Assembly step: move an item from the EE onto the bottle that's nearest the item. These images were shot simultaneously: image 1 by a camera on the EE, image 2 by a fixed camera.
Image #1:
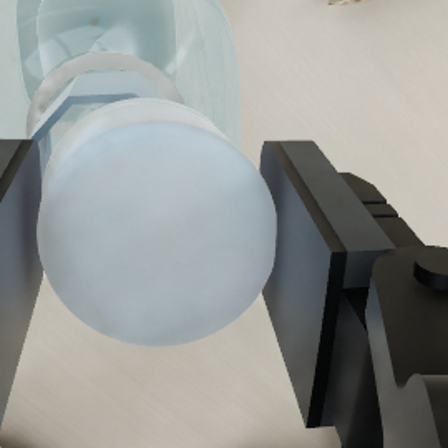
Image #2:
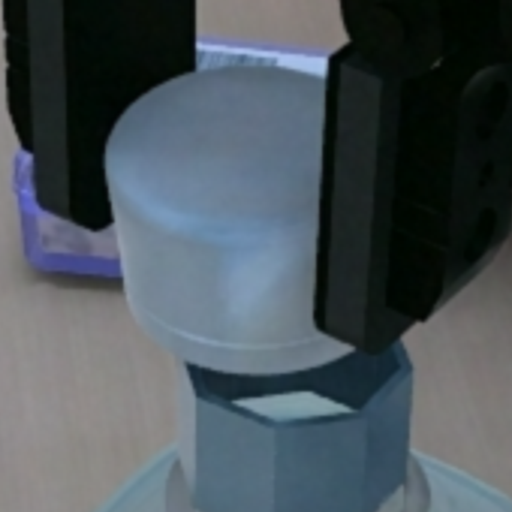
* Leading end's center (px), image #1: [145, 199]
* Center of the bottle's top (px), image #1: [105, 171]
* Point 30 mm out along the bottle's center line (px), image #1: [90, 255]
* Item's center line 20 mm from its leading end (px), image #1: [145, 245]
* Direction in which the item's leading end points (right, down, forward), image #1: [-0.03, -0.15, 0.99]
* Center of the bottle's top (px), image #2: [296, 354]
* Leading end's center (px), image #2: [263, 282]
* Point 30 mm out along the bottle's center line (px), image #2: [304, 139]
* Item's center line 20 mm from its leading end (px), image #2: [257, 147]
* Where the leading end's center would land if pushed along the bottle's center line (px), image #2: [262, 323]
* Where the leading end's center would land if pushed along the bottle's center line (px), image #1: [145, 185]
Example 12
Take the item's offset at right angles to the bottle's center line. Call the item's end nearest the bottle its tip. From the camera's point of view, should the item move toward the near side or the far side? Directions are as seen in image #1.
Toward the near side.
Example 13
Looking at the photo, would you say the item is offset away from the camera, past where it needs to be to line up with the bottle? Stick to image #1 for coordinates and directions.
Yes
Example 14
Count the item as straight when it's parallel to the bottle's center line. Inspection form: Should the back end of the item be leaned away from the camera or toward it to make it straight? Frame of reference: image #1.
The back end should be leaned 5° away from the camera.
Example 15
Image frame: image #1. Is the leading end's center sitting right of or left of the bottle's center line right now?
Right
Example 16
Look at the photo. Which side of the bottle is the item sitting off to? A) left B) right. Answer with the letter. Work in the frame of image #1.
B
